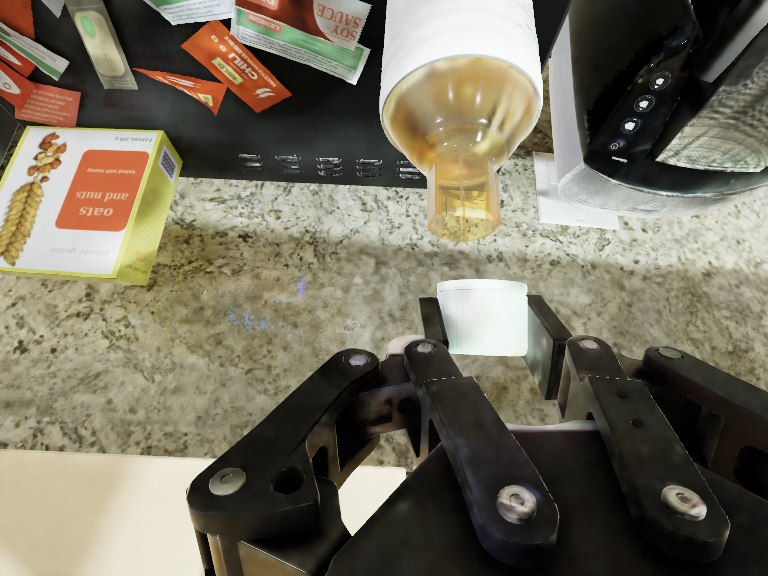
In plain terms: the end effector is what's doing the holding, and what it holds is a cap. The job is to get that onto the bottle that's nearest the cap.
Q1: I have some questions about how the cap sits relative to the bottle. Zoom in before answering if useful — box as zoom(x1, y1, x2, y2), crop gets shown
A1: zoom(360, 110, 610, 360)
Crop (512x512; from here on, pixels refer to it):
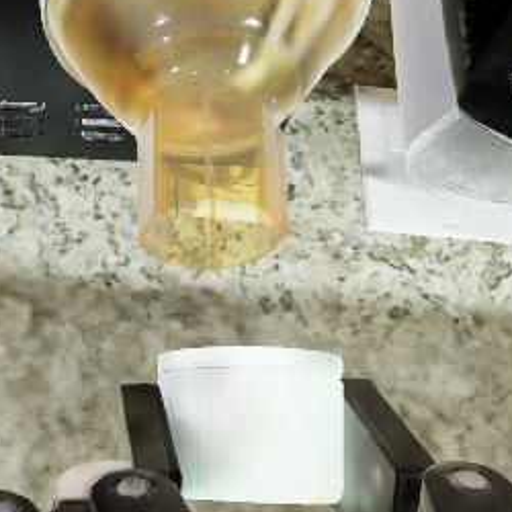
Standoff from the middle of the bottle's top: 20.8 mm

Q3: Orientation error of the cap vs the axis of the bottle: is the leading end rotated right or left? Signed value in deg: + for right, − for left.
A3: 3.3

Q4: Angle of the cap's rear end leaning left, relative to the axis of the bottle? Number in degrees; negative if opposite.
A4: 3.3

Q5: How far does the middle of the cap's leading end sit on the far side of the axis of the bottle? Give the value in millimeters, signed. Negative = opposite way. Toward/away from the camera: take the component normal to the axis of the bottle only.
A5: 7.6

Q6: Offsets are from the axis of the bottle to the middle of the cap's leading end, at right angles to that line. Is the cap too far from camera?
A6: Yes
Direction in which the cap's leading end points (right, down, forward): [0.04, -0.99, 0.12]

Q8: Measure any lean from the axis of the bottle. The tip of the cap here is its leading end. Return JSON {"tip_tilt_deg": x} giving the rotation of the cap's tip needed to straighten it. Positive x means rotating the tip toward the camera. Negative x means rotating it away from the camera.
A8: {"tip_tilt_deg": -15.6}
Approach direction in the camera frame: [0.04, -0.92, 0.39]
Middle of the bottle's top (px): [211, 236]
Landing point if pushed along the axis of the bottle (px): [242, 255]
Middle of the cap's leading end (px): [247, 358]
